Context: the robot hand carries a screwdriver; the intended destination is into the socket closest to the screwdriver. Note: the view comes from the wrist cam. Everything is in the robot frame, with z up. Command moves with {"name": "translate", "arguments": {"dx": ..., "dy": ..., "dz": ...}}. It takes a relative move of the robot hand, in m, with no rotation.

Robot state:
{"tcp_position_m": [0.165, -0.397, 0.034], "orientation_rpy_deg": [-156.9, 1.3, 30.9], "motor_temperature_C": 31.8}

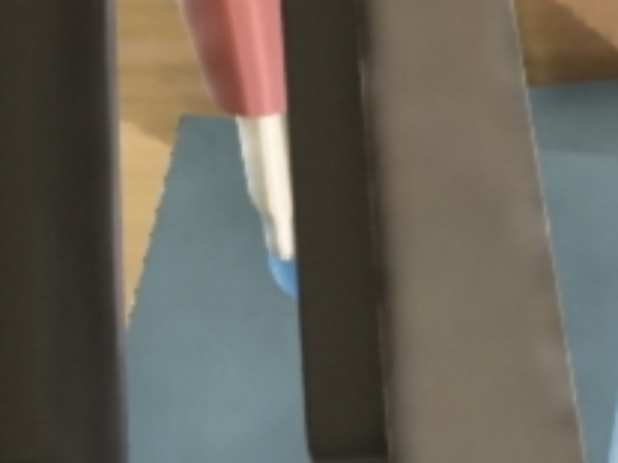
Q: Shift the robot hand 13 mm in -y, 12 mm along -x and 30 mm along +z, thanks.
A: {"name": "translate", "arguments": {"dx": -0.012, "dy": -0.013, "dz": 0.030}}
